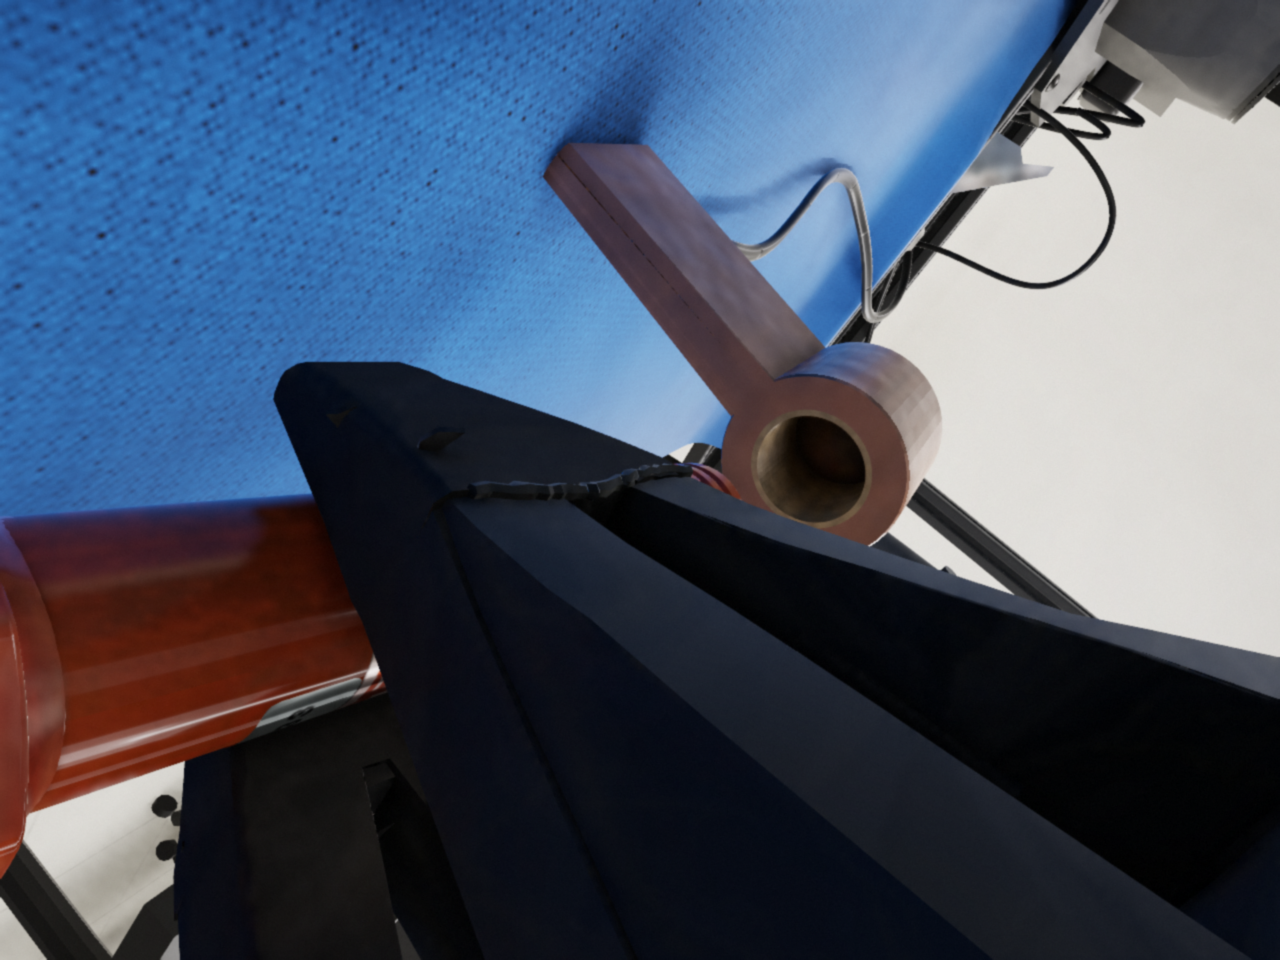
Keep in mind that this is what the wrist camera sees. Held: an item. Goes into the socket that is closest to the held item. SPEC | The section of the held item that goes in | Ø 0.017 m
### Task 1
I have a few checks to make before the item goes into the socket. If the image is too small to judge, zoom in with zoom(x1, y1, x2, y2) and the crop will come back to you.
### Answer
zoom(620, 270, 970, 620)
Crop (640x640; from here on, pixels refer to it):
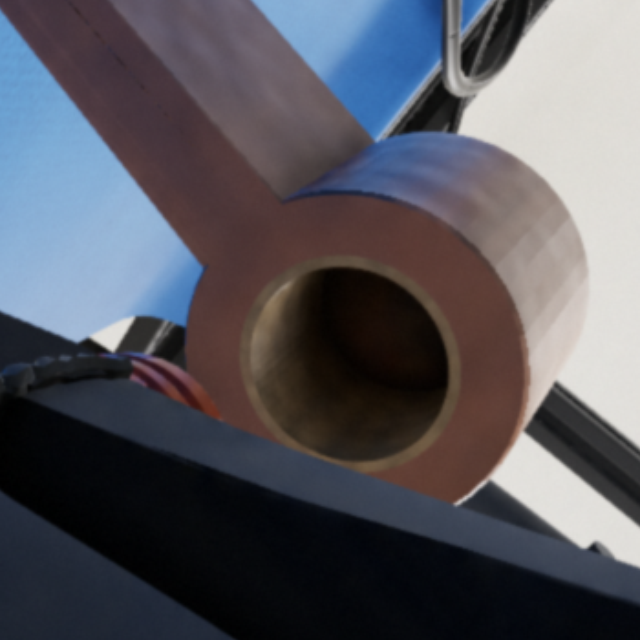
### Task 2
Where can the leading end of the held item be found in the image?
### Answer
(135, 463)
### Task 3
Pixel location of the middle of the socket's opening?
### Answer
(346, 365)
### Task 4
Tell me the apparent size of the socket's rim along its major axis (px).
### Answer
205 px
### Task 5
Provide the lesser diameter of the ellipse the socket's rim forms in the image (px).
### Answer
186 px
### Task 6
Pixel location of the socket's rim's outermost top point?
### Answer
(353, 267)
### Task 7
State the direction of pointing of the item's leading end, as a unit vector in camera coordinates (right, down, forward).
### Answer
[0.52, -0.05, 0.85]
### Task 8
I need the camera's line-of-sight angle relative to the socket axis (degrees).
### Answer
24°
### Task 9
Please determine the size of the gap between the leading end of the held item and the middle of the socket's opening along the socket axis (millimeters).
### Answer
32.9 mm
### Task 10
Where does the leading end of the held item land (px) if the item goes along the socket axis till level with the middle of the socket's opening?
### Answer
(280, 341)
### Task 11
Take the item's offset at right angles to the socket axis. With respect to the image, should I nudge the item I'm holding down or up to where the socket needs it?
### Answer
down
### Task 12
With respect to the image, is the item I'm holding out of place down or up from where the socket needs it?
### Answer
up
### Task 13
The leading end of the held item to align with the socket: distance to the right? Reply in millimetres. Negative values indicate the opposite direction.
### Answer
6.4
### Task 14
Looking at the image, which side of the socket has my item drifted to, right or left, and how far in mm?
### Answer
Left, 6.4 mm
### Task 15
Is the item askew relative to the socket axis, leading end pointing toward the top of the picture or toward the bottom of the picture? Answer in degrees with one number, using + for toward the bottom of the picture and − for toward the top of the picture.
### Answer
14
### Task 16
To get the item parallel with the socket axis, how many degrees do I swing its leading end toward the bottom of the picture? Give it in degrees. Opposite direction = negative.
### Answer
-14
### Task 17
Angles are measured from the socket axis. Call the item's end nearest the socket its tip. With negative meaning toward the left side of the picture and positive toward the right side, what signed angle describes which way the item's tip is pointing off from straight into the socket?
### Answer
+5°
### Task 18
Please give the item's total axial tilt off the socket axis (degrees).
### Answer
15°
